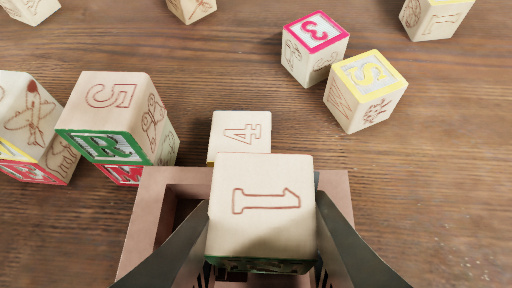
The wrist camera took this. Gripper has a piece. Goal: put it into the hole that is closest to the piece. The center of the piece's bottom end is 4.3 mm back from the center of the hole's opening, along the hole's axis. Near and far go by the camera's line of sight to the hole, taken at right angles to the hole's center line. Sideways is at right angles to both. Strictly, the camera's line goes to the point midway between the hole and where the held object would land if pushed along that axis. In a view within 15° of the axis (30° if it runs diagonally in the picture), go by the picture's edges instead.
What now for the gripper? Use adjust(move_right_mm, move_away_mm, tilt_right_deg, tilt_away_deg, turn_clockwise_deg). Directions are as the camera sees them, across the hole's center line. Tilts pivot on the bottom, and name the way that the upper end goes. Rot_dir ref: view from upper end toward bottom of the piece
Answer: adjust(-20.0, 10.3, 0, 0, -1)

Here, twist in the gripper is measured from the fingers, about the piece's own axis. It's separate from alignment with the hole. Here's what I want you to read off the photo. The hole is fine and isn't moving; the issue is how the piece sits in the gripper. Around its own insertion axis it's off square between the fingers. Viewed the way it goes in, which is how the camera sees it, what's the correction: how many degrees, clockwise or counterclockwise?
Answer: 3.4 degrees counterclockwise

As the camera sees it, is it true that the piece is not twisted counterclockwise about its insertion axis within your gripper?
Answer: Yes
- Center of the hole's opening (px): (203, 228)
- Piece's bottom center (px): (262, 228)
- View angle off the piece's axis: 14.0 degrees
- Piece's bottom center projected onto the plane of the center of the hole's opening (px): (262, 230)
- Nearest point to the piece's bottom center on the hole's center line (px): (200, 225)
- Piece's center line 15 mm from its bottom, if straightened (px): (262, 215)
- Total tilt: 0.4 degrees
